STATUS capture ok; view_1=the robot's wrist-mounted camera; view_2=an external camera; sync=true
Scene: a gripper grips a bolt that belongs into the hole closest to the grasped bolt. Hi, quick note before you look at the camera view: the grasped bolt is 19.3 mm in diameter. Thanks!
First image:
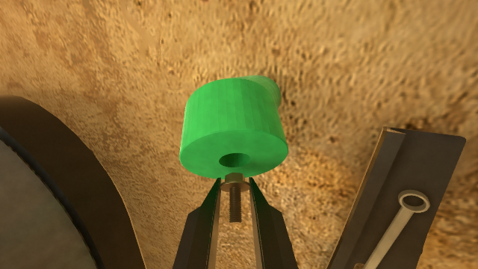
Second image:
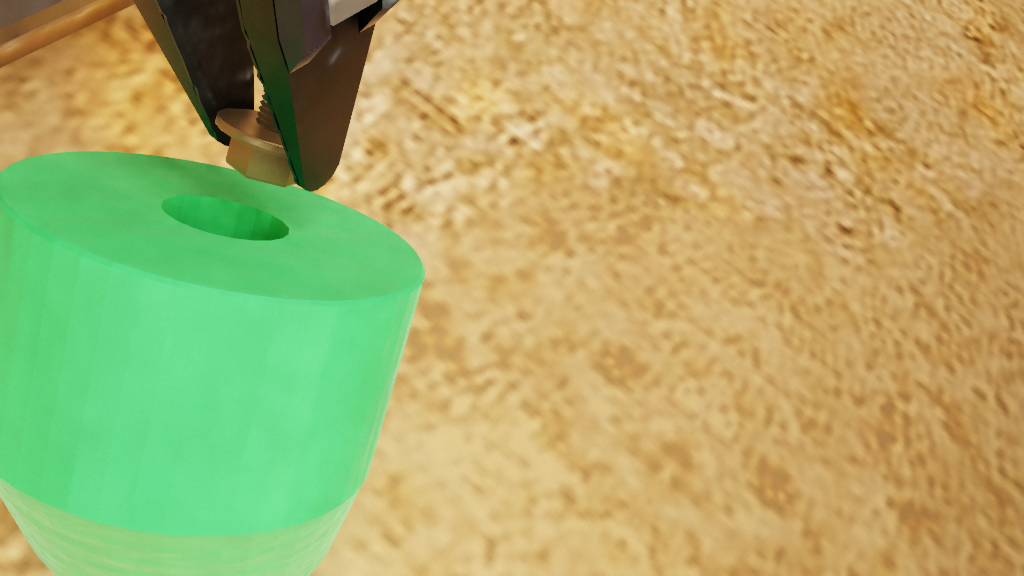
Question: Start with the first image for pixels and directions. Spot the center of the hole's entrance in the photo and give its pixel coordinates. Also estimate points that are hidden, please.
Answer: (235, 160)
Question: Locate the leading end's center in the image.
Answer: (235, 175)
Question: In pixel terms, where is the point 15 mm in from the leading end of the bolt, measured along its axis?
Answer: (235, 199)
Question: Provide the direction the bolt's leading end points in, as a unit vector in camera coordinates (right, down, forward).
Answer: [-0.02, -0.81, 0.58]
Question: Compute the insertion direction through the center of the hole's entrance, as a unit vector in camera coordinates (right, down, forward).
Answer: [-0.08, -0.82, 0.56]
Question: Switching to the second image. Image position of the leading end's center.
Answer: (264, 173)
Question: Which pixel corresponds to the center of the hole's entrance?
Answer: (226, 217)
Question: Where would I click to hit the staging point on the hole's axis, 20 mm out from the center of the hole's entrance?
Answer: (252, 100)
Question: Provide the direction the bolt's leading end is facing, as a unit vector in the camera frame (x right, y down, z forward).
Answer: [-0.33, 0.89, 0.32]
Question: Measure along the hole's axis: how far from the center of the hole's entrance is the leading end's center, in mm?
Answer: 7.8 mm
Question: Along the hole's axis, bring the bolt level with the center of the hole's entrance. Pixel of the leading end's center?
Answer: (255, 216)
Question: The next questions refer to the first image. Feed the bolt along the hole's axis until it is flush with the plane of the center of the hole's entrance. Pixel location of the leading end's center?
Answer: (234, 164)
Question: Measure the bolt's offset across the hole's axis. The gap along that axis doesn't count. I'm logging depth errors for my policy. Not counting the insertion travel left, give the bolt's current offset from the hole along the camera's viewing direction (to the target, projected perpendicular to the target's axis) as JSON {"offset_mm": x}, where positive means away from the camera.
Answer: {"offset_mm": 6.1}
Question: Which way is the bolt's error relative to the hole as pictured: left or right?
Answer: Left
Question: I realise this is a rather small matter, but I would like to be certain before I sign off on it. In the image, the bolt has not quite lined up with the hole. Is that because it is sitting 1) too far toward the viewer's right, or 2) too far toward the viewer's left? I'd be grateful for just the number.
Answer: 2
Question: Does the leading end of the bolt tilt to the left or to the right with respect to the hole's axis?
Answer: Right
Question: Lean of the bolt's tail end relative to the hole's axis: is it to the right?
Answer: No
